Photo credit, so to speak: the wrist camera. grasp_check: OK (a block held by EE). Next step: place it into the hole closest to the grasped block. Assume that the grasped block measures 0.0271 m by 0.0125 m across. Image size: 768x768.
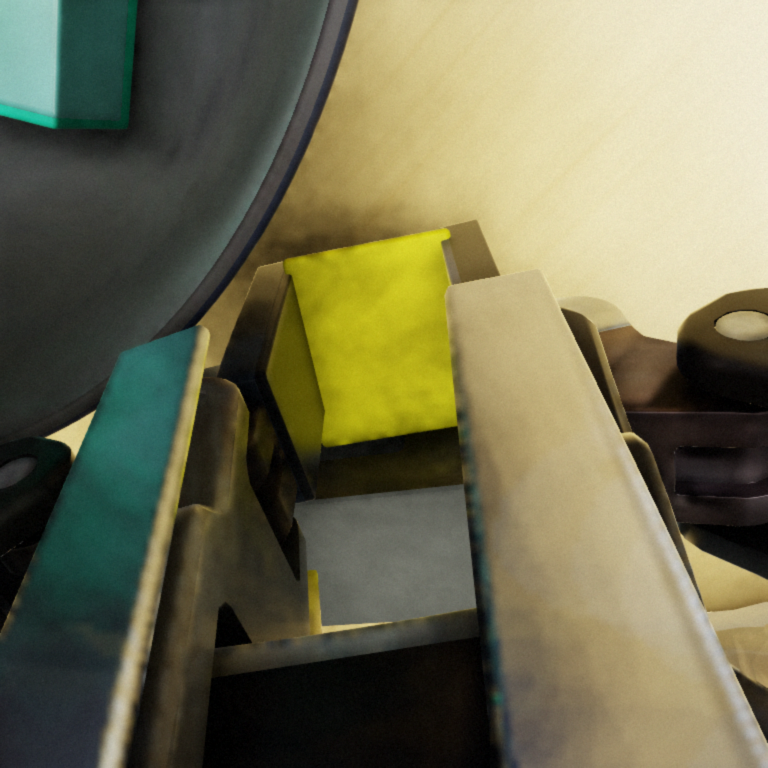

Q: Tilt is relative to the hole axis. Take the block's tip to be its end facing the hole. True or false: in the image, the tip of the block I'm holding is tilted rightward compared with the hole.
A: False
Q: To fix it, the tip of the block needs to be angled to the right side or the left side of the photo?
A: It needs to be angled to the right side.
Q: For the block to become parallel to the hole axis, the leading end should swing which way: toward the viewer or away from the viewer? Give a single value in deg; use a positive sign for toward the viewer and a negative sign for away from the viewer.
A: -12
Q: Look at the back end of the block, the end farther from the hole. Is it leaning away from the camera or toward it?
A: Away
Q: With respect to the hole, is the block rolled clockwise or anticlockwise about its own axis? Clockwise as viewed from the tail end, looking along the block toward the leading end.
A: Anticlockwise
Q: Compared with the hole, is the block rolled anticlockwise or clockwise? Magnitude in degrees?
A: Anticlockwise, 7°
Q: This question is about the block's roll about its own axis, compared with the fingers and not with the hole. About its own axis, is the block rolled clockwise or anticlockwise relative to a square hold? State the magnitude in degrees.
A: Anticlockwise, 1°
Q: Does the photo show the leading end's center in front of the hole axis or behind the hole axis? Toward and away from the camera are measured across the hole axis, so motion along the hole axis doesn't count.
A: In front
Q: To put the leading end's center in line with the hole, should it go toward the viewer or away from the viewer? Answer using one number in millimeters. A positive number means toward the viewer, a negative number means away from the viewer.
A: -6.5
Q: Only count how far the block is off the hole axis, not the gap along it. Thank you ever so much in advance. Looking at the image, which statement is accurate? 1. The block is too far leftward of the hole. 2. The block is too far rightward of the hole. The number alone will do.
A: 2
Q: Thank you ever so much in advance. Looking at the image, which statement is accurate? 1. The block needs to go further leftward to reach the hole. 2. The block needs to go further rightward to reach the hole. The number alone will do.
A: 1
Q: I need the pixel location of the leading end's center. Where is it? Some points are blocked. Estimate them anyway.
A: (402, 426)
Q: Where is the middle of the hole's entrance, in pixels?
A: (328, 438)
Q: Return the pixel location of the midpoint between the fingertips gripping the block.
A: (379, 296)
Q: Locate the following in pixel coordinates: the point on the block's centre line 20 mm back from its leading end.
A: (381, 314)
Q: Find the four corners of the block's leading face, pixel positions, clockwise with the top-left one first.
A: (332, 428), (475, 404), (482, 423), (322, 449)
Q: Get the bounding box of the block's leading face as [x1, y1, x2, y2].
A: [322, 404, 482, 449]
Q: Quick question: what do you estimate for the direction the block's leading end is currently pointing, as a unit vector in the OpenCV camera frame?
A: [0.19, 0.96, 0.20]
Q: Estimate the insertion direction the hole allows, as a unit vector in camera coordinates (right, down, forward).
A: [0.21, 0.89, 0.40]
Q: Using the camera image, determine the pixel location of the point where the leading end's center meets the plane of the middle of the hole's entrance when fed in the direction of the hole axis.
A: (404, 436)
